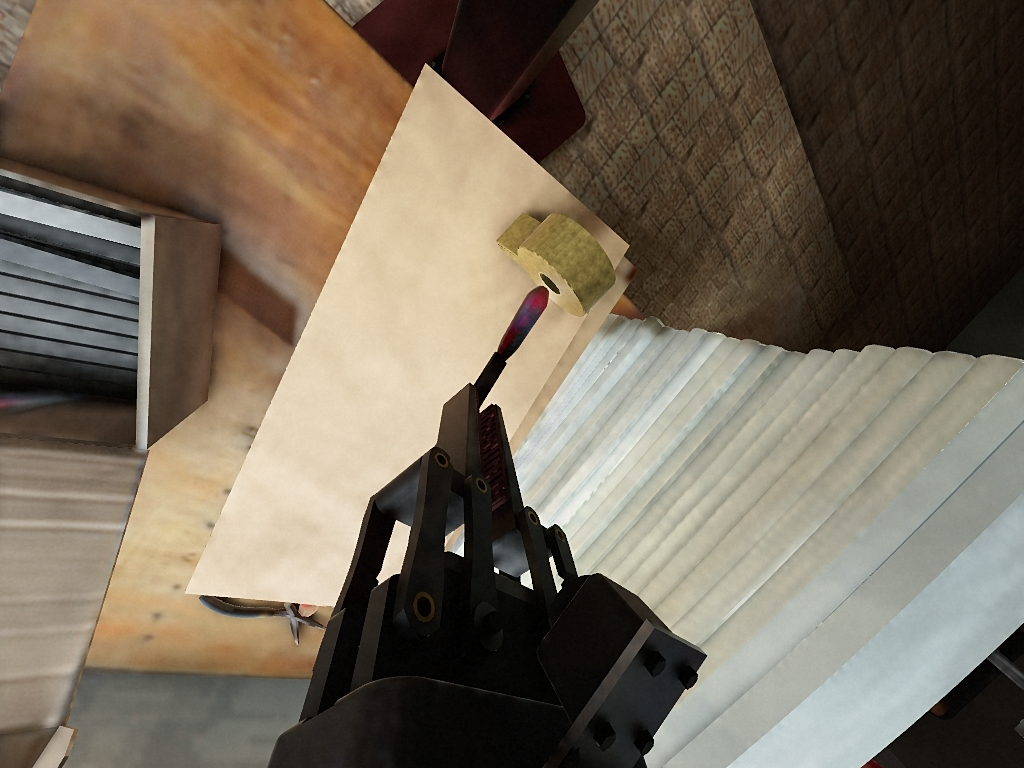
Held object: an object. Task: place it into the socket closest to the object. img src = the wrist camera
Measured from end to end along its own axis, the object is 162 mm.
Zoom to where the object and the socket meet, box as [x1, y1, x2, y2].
[470, 250, 580, 360]
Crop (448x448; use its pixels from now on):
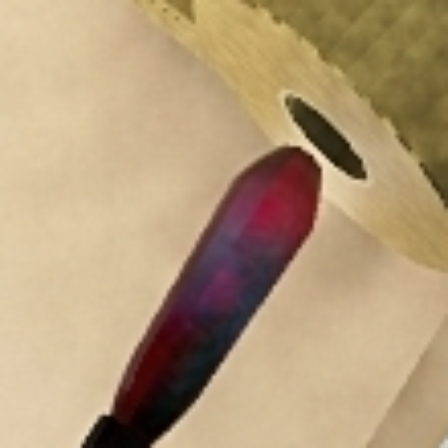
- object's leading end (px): [297, 165]
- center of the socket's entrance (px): [325, 138]
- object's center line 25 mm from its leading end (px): [231, 271]
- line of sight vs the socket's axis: 76°
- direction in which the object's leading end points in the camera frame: [0.48, -0.81, 0.34]
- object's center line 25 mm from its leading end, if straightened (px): [197, 268]
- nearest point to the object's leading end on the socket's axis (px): [298, 166]
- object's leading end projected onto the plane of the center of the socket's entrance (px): [324, 137]

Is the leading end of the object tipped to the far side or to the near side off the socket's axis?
far side

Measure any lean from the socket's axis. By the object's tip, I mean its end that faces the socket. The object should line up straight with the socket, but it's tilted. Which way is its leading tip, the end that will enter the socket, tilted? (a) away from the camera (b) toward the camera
a

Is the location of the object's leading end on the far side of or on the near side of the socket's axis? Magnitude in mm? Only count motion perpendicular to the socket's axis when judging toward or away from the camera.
Unclear from this view: probably between 10.0 mm to the near side and 2.0 mm to the far side. I'd look again from closer, or from another side.

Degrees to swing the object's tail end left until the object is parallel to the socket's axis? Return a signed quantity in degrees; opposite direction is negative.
10

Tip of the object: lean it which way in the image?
Right
